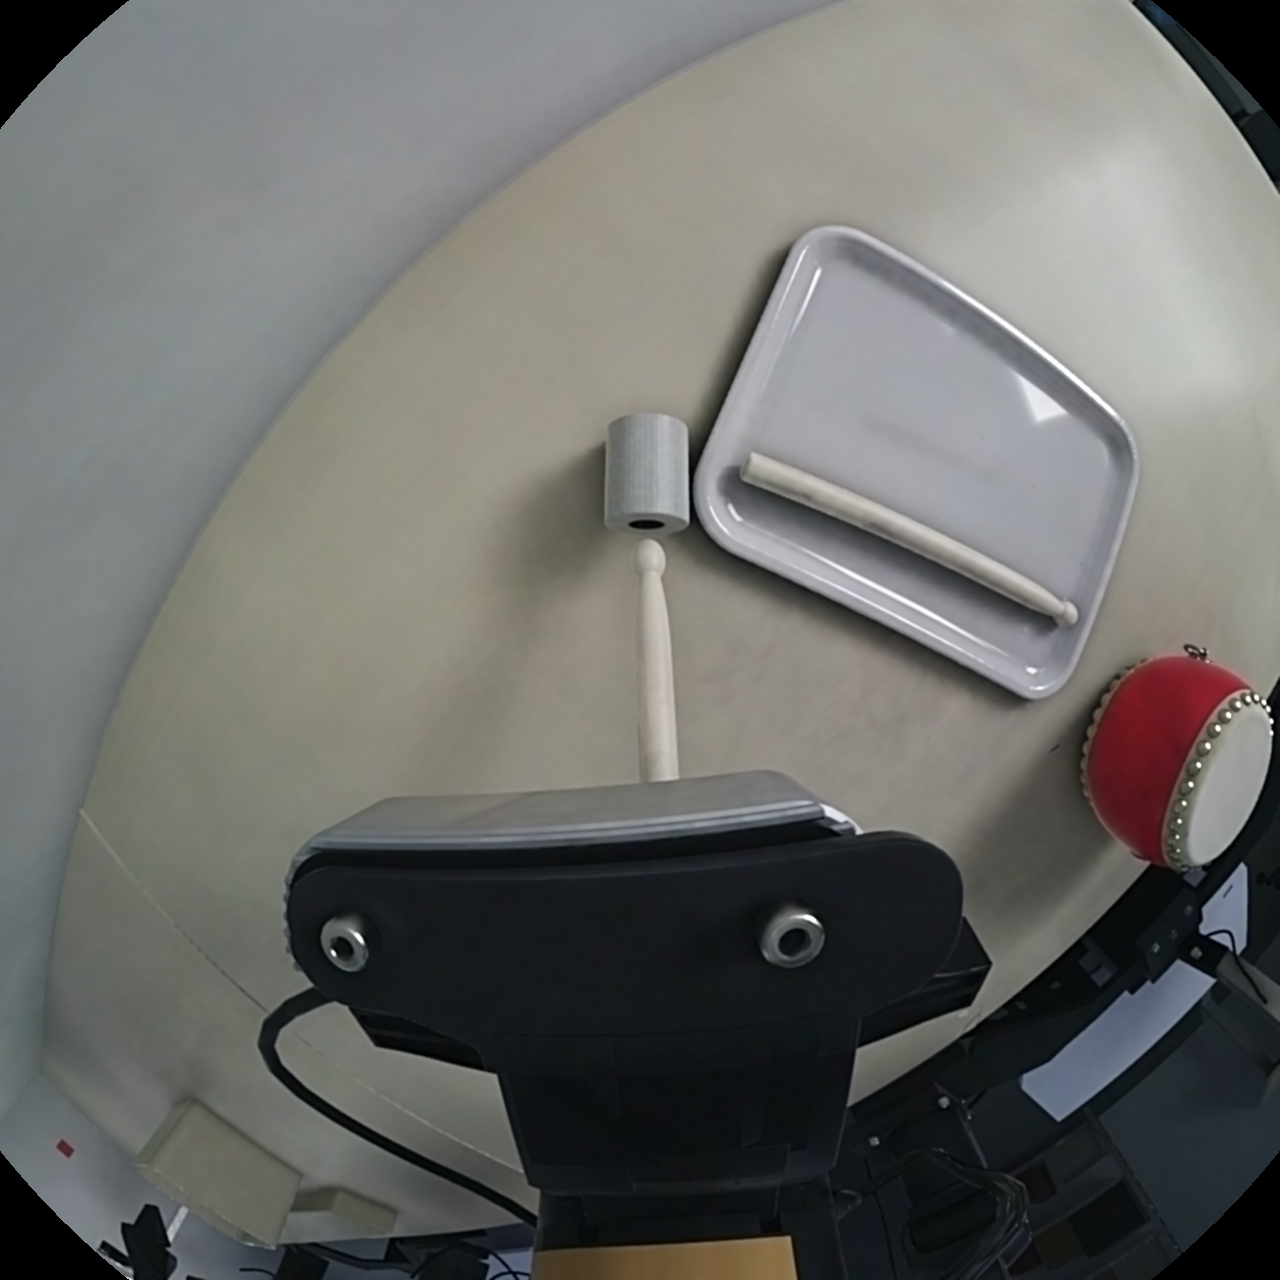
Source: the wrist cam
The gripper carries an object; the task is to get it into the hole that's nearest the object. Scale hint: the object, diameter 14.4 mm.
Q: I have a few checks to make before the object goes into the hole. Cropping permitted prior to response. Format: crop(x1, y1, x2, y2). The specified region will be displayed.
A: crop(550, 490, 720, 660)
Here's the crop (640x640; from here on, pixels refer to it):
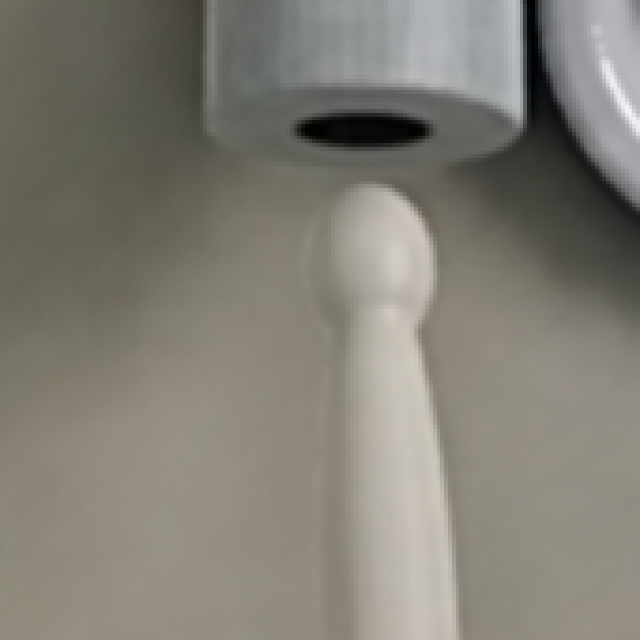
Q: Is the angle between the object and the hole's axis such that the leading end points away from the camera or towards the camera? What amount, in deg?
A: 16° away
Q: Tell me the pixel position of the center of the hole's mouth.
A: x=363, y=130
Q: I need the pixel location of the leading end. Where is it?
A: x=363, y=191
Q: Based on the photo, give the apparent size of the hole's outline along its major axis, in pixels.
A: 133
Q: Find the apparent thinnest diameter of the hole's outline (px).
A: 35
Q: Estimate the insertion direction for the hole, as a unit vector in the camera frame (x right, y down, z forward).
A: [0.01, -1.00, 0.06]
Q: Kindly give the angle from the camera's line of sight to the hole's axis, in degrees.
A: 75
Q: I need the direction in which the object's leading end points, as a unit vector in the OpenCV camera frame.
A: [-0.04, -0.94, 0.34]
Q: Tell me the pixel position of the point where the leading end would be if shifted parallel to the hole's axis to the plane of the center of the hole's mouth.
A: x=364, y=124
